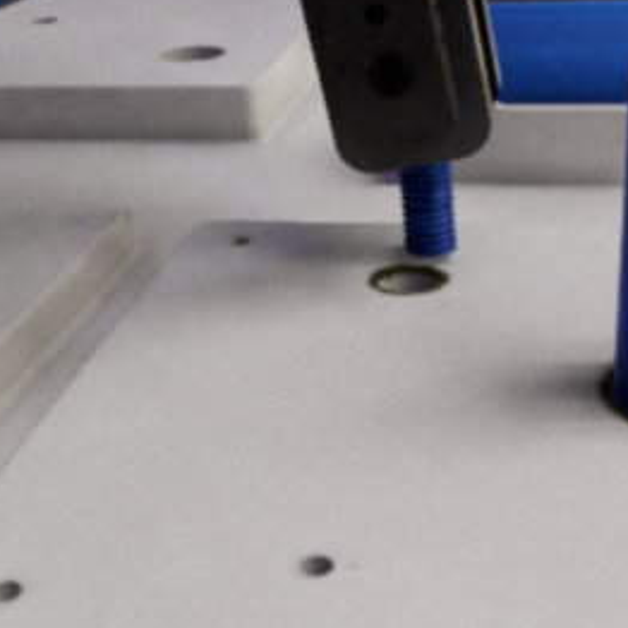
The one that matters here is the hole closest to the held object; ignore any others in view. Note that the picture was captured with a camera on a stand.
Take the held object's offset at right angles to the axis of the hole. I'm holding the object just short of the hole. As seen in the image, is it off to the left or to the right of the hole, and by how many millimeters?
To the right, 4 mm

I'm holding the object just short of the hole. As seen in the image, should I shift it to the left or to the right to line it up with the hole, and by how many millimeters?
To the left, 4 mm

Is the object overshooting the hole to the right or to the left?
right

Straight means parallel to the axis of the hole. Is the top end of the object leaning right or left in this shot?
Left.

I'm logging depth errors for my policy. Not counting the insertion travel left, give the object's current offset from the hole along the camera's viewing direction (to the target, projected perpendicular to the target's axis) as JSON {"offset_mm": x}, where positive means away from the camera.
{"offset_mm": 10}
